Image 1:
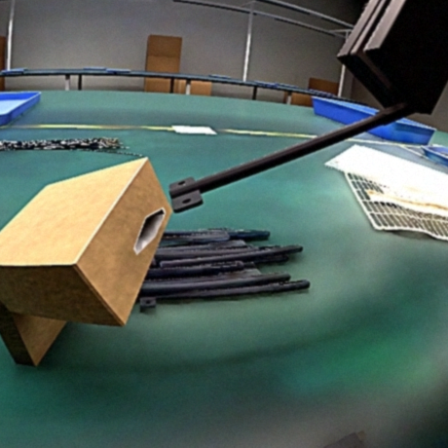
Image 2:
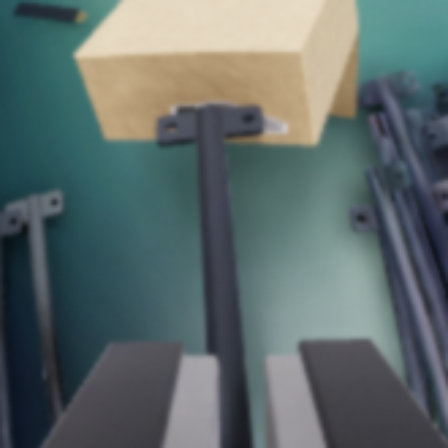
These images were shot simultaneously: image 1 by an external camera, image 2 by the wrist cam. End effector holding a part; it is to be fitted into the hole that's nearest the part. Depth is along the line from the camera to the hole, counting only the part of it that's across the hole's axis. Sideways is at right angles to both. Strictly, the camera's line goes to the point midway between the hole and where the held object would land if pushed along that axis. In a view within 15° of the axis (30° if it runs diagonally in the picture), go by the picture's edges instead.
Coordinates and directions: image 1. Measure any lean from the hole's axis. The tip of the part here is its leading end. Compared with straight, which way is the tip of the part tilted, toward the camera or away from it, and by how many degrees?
Toward the camera, 19°
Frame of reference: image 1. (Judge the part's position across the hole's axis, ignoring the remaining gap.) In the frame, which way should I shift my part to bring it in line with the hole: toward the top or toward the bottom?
bottom
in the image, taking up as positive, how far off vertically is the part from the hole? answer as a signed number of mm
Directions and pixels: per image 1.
+7.1 mm
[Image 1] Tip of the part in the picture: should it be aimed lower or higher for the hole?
higher
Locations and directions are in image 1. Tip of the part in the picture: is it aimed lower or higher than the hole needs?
lower
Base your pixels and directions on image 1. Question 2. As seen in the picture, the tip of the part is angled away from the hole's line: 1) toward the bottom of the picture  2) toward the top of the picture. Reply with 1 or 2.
1
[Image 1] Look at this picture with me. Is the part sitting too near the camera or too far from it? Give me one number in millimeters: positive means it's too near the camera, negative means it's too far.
+3.2 mm
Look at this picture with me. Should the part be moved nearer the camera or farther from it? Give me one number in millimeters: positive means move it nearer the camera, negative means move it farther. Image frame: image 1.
-3.2 mm
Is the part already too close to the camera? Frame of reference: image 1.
Yes
